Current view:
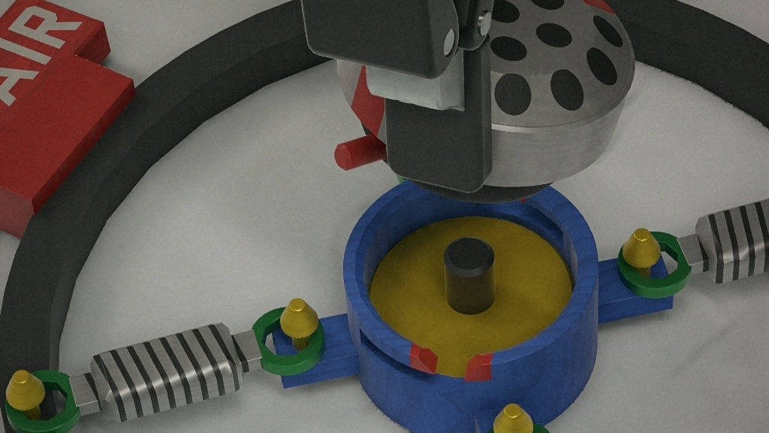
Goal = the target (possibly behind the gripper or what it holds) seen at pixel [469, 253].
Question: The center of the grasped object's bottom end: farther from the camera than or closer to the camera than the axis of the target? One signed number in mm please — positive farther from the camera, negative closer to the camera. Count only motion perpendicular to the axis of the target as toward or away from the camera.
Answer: 0.0
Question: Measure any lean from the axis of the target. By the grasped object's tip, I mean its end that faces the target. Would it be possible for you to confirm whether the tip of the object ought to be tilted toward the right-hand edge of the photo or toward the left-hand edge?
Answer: It ought to be tilted toward the right-hand edge.
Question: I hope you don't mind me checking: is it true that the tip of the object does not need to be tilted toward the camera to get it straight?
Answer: Yes
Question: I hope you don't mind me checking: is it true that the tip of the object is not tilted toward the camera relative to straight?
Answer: No
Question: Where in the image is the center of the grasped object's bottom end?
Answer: x=463, y=131
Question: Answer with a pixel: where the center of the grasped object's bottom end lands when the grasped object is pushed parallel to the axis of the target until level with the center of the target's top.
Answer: x=469, y=253
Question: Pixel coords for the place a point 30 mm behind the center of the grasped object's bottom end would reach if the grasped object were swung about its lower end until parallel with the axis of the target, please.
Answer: x=458, y=39
